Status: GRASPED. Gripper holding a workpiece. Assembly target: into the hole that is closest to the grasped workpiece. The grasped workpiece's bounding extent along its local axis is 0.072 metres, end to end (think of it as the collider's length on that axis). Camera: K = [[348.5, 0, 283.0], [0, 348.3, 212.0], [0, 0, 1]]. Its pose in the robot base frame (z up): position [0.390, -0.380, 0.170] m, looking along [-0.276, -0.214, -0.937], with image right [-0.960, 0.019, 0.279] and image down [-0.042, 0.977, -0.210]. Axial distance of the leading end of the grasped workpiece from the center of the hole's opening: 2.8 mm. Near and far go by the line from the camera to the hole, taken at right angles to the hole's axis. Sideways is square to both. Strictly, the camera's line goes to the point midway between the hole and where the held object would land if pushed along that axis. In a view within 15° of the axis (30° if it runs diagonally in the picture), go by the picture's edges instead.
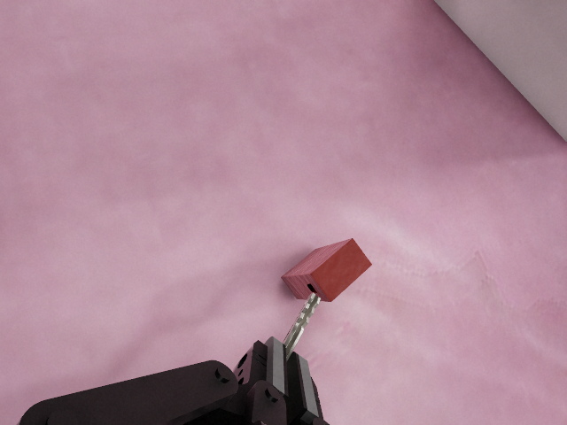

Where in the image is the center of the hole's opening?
(311, 288)
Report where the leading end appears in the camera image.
(315, 294)
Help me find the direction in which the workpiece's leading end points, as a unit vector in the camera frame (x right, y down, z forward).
[0.51, -0.76, 0.41]
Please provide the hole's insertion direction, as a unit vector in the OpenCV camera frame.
[0.75, -0.56, 0.35]
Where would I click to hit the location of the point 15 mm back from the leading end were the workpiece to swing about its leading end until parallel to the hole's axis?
(291, 315)
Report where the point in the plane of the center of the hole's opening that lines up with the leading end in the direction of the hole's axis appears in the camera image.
(319, 291)
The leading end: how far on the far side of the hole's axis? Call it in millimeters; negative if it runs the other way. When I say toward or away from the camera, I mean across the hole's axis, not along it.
-7.3
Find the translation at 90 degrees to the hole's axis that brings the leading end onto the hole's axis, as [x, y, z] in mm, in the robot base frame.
[1.1, -1.4, -8.0]
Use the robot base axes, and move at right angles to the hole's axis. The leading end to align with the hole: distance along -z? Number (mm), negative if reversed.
8.0
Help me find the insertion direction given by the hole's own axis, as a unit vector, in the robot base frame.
[-0.80, -0.60, 0.00]
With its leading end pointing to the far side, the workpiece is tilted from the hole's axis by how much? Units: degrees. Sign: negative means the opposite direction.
0
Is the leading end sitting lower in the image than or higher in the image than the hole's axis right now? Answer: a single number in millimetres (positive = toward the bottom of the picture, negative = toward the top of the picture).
3.6
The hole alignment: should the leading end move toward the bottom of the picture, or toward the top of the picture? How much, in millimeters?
3.6 mm up
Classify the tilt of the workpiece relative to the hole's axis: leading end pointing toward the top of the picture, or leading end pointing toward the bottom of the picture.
up
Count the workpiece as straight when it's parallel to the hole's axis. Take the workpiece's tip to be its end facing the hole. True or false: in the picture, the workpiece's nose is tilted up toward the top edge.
True
